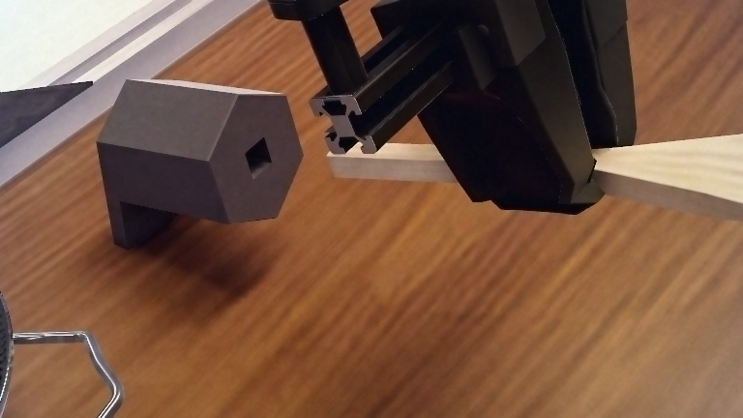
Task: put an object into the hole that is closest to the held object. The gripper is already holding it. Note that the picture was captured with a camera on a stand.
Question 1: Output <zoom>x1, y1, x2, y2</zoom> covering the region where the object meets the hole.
<zoom>200, 30, 460, 290</zoom>
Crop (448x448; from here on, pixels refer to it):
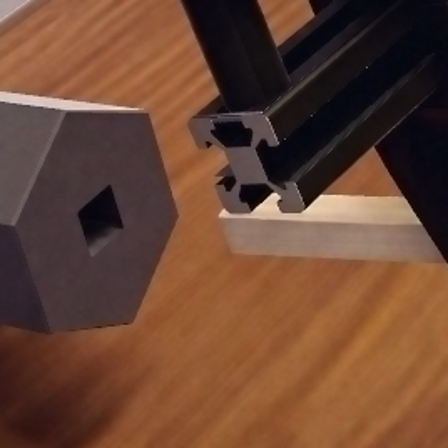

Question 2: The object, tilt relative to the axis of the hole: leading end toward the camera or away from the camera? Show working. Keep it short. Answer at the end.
If it were straight, the object would be seen about 54° from end-on
It's seen about 49° from end-on
Its rear end leans 54 - 49 = 5° toward the camera, so its leading end points away from the camera
So: away

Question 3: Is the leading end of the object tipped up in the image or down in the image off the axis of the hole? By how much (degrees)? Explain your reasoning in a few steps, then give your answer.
Leading end at [233, 222]
30 mm back along its center line: [417, 227]
If it were straight, that would be at [425, 253]
The difference has a component of 24.7 px up in the image
At about 8.01 px/mm, that's 24.7 / 8.01 = 3.1 mm
Its rear end leans asin(3.1 / 30) = 6° that way, so its leading end points down in the image
So: down, 6°

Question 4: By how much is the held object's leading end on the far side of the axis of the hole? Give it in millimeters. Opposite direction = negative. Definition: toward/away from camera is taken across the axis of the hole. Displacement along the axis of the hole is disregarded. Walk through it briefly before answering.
Leading end at [233, 222], hole at [100, 220]
Gap along the axis ≈ 24.7 mm
Pushed straight in, it lands at [93, 200]
Its miss has a component of 11.1 px toward the camera
Scale that way ≈ 4.59 px/mm
Offset = 11.1 / 4.59 = 2.4 mm
So: -2.4

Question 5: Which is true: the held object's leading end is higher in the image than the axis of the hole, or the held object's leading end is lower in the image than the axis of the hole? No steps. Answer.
higher

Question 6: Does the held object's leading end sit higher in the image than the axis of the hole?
yes
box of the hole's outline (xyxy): [76, 183, 124, 258]
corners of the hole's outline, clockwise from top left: [76, 212], [110, 183], [124, 228], [91, 258]
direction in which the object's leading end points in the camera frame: [-0.78, -0.04, 0.63]
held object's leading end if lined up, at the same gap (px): [241, 244]
